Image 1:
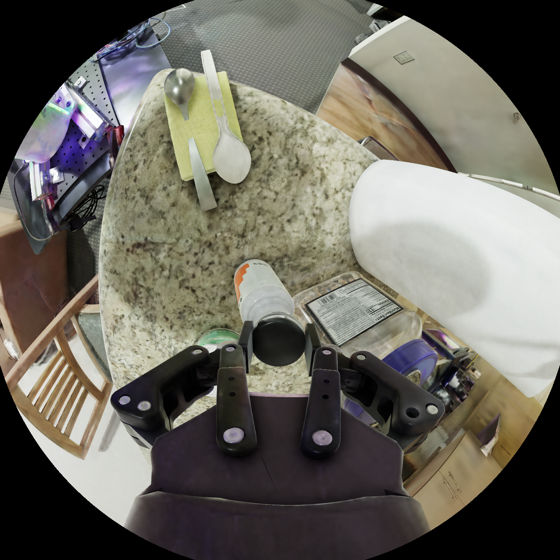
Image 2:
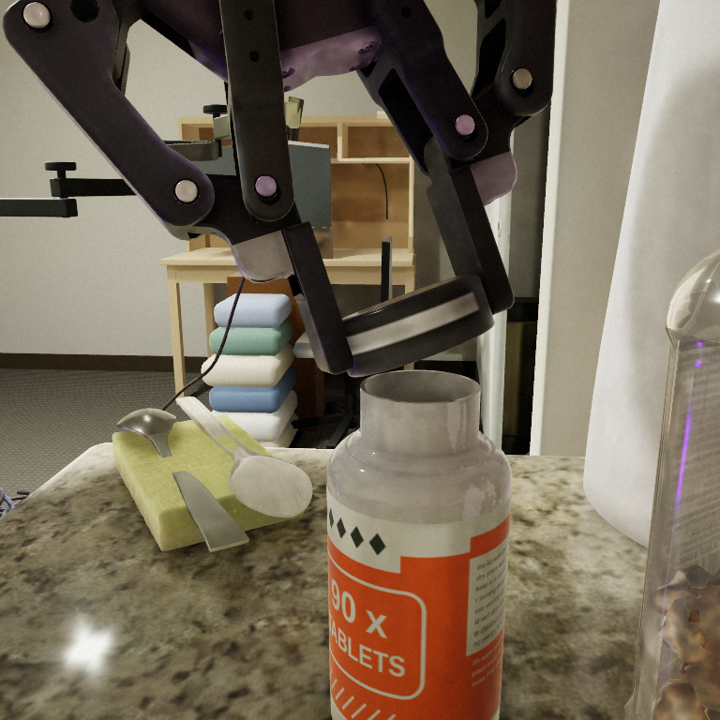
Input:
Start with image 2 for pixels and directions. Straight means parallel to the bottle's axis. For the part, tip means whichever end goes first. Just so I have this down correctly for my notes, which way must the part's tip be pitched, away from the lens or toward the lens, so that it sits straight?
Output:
Away
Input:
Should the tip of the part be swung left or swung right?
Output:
It should be swung left.
